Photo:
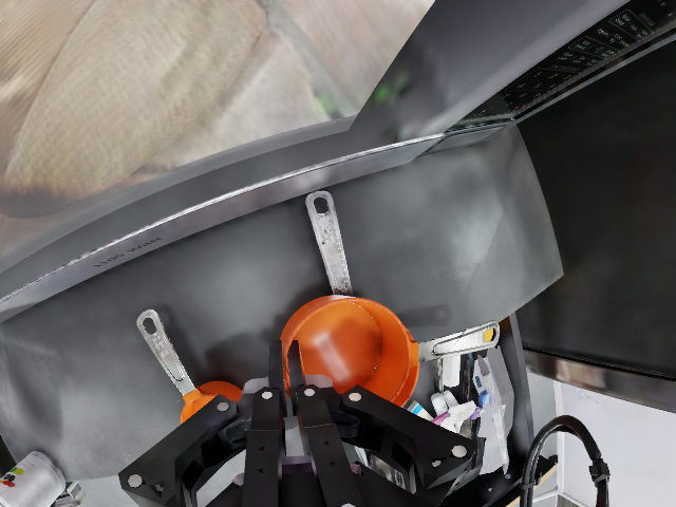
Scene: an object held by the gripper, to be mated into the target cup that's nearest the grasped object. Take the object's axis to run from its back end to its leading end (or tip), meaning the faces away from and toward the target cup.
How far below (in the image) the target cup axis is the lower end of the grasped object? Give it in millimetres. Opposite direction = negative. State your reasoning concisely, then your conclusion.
Leading end at (333, 349), target cup at (362, 373)
Gap along the axis ≈ 4.7 mm
Pushed straight in, it lands at (332, 347)
Its miss has a component of 28.2 px up in the image
Scale that way ≈ 1.42 px/mm
Offset = 28.2 / 1.42 = 19.9 mm
Answer: -19.9
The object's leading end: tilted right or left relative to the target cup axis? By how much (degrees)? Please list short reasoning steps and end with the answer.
Leading end at (333, 349)
30 mm back along its center line: (348, 363)
If it were straight, that would be at (345, 362)
The difference has a component of 2.9 px right
At about 1.79 px/mm, that's 2.9 / 1.79 = 1.6 mm
Its back end leans asin(1.6 / 30) = 3° that way, so its leading end points left
Answer: 3° left
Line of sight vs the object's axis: 22°
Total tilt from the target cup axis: 3°
